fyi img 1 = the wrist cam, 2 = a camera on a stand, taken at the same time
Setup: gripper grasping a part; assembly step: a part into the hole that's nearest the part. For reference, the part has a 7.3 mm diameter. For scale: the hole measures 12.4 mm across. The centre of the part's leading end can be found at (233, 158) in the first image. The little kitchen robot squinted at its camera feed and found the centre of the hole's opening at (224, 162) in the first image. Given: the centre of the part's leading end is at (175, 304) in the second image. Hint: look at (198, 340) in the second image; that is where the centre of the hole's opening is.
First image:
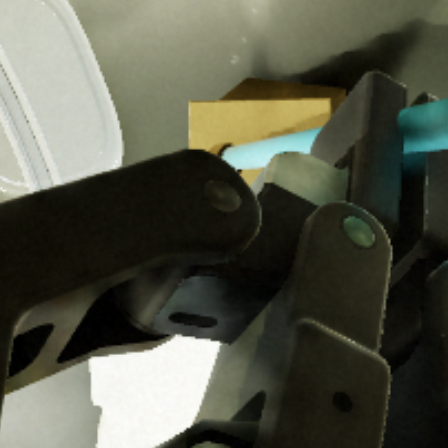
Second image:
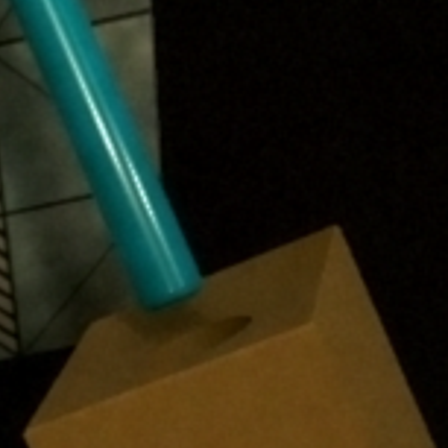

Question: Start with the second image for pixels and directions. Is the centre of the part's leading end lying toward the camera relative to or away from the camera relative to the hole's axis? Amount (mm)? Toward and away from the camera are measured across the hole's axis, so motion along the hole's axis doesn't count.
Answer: away, 3.4 mm

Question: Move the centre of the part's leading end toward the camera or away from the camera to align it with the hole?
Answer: toward

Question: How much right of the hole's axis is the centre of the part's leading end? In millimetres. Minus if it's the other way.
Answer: -0.6

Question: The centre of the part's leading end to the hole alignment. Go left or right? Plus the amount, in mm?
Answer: right, 0.6 mm

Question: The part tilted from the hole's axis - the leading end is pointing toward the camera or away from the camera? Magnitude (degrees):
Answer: toward, 18 degrees

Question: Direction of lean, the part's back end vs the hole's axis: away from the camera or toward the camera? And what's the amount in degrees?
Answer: away, 18 degrees

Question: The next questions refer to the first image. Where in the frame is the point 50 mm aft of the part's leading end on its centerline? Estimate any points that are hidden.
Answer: (273, 152)

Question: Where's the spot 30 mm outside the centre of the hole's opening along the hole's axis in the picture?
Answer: (212, 165)

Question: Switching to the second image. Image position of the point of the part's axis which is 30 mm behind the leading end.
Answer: (74, 68)

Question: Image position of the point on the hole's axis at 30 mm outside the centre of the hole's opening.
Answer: (88, 97)

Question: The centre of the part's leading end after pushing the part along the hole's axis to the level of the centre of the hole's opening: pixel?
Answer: (190, 337)

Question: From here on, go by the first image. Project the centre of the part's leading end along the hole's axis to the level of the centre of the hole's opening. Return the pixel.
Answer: (234, 157)

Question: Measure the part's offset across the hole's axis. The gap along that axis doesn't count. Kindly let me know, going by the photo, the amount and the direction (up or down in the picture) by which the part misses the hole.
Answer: Up, 1.4 mm

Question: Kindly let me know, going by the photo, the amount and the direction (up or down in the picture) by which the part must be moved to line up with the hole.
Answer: Down, 1.4 mm
